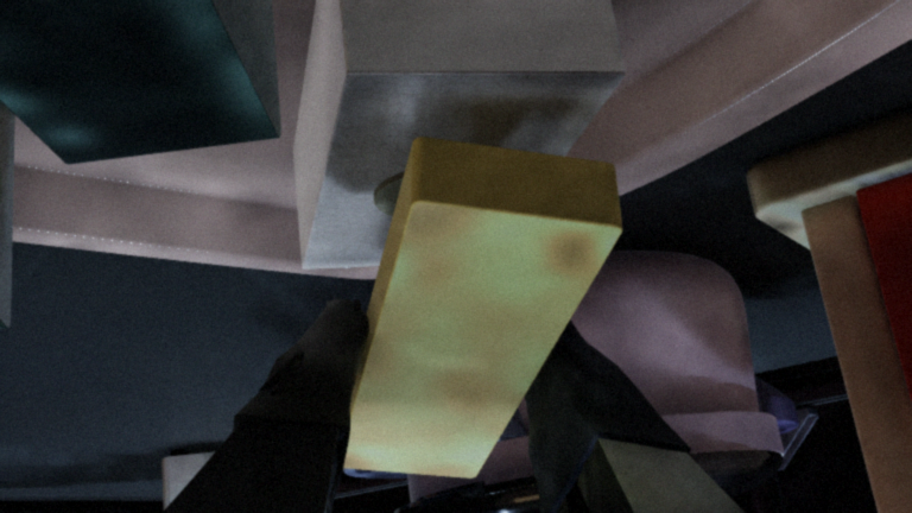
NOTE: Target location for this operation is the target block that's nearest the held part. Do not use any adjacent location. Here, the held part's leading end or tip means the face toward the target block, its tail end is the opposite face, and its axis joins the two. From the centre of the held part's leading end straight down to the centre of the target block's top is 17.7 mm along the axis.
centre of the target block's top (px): (436, 197)
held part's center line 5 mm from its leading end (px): (451, 343)

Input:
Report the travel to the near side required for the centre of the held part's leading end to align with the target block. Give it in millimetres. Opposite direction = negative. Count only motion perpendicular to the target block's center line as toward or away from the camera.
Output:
+2.0

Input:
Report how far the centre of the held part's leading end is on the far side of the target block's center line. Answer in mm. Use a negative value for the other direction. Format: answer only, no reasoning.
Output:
+2.0

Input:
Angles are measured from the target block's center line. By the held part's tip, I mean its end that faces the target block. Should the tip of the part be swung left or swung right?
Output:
It should be swung left.

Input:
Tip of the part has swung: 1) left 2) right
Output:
2
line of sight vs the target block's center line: 68 degrees
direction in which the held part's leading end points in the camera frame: [0.00, -0.82, 0.57]
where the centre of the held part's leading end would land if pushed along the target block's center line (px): (437, 202)
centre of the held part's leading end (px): (451, 314)

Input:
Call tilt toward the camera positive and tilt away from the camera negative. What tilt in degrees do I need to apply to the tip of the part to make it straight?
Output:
+17°
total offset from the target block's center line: 2.0 mm
